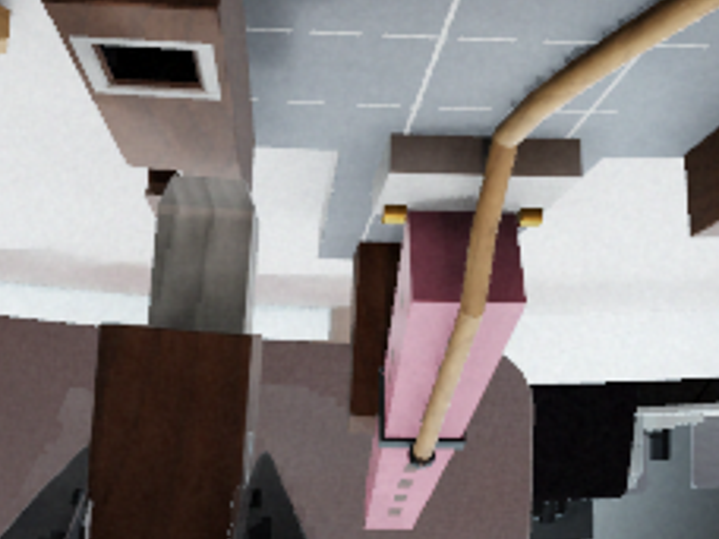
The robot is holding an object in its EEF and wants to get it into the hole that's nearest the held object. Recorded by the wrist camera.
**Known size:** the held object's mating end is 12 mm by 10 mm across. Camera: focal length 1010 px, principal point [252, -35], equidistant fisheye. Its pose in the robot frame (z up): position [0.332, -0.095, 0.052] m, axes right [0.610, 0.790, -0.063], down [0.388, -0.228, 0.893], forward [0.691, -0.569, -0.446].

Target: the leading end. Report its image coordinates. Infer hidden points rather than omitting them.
[213, 183]

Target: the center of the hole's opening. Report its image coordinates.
[149, 70]

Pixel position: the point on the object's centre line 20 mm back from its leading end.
[199, 367]

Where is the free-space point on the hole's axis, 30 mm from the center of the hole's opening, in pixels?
[122, 332]

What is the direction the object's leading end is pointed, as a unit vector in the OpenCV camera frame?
[0.07, -0.93, 0.35]

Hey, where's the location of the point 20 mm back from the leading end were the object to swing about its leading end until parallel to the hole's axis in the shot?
[199, 366]

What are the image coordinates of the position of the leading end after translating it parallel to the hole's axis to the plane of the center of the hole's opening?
[222, 71]

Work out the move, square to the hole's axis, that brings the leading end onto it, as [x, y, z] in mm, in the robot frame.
[-4.3, -7.4, 0.0]

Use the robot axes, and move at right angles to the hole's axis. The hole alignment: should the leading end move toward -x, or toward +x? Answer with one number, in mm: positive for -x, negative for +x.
4.3

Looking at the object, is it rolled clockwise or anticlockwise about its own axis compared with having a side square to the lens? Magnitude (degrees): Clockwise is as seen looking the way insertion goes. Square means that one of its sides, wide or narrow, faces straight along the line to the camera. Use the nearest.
6° anticlockwise

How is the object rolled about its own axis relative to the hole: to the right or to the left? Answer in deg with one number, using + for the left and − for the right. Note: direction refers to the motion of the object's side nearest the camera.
2

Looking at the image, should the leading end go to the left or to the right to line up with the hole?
left

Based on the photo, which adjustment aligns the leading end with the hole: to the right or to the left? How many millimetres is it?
8.3 mm left

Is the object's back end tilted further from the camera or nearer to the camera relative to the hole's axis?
further

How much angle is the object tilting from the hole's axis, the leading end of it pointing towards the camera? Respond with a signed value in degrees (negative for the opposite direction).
6

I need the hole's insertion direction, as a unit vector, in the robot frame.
[0.00, 0.00, -1.00]

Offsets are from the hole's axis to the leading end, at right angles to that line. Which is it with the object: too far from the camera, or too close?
Too close to the camera, 1.9 mm.

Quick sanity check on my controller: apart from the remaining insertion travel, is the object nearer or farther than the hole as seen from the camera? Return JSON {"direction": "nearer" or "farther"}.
{"direction": "nearer"}
